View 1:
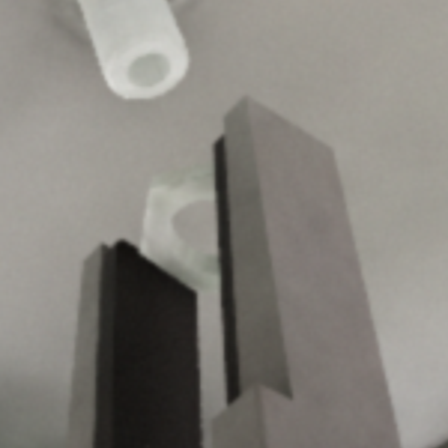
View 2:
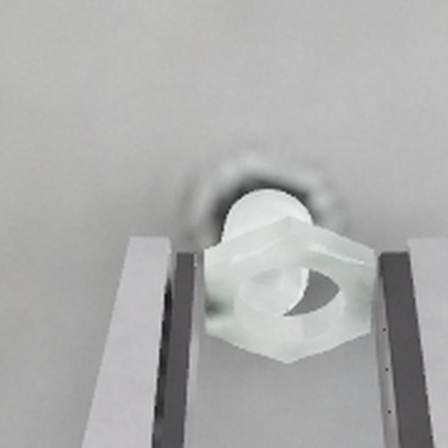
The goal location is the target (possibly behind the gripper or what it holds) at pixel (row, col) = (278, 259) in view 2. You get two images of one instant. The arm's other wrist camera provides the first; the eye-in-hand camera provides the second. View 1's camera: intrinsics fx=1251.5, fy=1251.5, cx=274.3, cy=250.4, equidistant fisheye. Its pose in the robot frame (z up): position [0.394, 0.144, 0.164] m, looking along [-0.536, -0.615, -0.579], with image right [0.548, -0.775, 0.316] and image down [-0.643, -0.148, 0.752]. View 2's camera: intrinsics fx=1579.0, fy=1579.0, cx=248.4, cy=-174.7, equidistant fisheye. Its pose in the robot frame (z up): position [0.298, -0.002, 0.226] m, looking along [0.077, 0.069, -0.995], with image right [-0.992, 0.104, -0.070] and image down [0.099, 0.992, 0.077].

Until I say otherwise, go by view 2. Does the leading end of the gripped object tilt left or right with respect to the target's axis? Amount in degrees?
7 degrees left
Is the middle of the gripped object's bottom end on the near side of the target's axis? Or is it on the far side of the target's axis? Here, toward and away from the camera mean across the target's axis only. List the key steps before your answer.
View 2: leading end at (288, 279), target at (259, 278)
View 1: leading end at (217, 219), target at (148, 70)
Let g be the gap along the axis, d the offset away from view 2's camera, and s the offset to the right in view 2
s ≈ 3.1 mm
In view 2 it looks -0.4 mm out along the axis: 0.36 g + 0.93 d - 0.02 s = -0.4
In view 1 it looks 19.9 mm out along the axis: 0.7 g - 0.61 d + 0.36 s = 19.9
Solving: g = 19.8 mm, d = -8.0 mm
=> Near side
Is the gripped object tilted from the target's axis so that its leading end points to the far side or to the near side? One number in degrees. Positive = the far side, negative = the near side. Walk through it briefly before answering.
Leading end at (288, 279)
10 mm back along its center line: (290, 351)
If it were straight, that would be at (283, 315)
The difference has a component of 38.5 px to the far side
At about 9.22 px/mm, that's 38.5 / 9.22 = 4.2 mm
Its rear end leans asin(4.2 / 10) = 25° that way, so its leading end points to the near side
=> -25
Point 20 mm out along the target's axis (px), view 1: (192, 183)
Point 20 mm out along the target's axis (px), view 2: (248, 344)
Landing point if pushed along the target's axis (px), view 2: (296, 219)
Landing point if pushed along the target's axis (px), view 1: (174, 109)
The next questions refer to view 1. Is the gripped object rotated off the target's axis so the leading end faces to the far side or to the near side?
Far side
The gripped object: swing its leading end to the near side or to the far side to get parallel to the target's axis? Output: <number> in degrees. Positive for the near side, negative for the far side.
18
